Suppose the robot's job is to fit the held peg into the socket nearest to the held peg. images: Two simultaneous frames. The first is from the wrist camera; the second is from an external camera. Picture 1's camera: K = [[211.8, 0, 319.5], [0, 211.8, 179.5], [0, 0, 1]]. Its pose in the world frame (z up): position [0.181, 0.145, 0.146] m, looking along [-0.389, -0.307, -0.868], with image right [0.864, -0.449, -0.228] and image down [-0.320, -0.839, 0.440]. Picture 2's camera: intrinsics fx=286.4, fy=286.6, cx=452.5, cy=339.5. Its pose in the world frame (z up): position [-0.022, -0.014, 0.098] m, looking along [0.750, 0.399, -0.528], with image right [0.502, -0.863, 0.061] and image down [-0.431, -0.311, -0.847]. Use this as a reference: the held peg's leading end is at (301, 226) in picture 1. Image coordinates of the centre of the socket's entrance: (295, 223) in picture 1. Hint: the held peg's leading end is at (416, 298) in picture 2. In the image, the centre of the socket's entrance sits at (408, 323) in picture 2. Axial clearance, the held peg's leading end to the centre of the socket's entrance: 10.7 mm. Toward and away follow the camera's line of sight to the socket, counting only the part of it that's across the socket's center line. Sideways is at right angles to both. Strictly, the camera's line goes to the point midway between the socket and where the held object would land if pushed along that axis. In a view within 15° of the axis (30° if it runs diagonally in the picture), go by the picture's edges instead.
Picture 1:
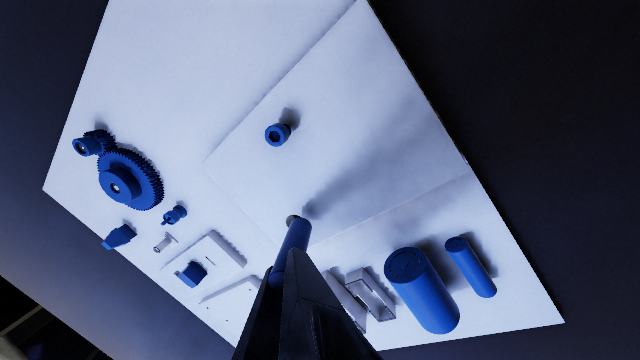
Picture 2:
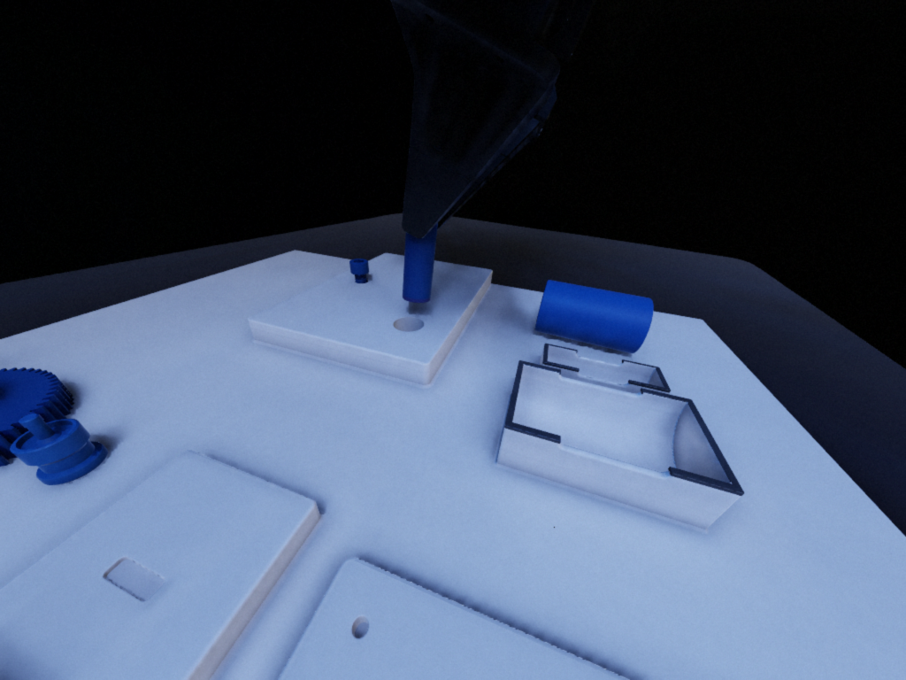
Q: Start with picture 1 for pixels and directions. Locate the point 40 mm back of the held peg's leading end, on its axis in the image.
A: (287, 269)
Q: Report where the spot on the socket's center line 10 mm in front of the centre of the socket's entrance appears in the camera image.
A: (291, 231)
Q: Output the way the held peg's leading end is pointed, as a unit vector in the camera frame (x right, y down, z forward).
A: [0.11, -0.39, 0.92]
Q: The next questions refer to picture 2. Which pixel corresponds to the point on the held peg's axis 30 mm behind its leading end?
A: (420, 243)
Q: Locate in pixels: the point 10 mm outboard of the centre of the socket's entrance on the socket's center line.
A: (408, 307)
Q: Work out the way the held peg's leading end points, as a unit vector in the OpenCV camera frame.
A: [-0.13, 0.90, 0.41]
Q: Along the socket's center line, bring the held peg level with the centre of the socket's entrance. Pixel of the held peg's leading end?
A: (416, 315)
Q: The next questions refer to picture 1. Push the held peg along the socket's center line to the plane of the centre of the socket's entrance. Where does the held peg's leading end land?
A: (305, 217)
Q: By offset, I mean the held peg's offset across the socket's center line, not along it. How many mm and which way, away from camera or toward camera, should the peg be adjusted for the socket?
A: 9.8 mm away from the camera.
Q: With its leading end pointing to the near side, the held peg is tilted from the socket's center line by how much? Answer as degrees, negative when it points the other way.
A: -7
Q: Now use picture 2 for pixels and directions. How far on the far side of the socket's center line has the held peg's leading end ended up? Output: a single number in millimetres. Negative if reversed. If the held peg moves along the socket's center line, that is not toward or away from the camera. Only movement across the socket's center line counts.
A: 9.9
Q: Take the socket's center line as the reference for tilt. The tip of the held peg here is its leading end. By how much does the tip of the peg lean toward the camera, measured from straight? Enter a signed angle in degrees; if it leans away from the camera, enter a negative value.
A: 7°
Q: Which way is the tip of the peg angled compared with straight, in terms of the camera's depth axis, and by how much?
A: Toward the camera, 7°
